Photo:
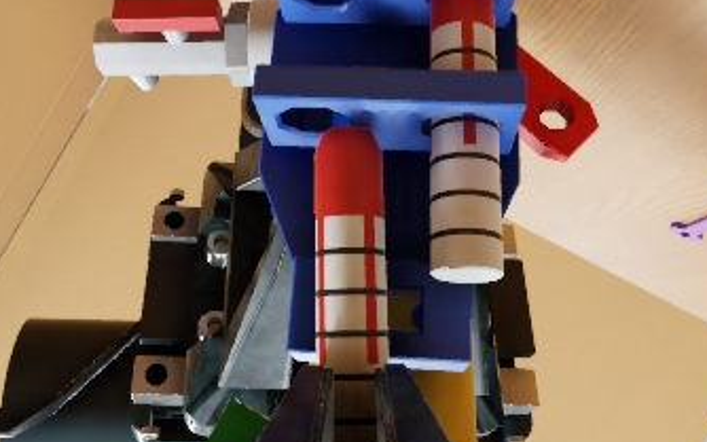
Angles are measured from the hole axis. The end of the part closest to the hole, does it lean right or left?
It leans left.
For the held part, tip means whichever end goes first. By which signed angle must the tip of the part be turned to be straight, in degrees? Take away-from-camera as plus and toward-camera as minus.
+6.5°
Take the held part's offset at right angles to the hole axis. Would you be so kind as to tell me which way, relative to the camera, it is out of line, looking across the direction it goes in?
Toward the camera
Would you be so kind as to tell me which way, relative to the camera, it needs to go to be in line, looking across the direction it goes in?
Away from the camera
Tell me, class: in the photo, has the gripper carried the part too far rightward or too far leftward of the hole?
It has carried it too far rightward.
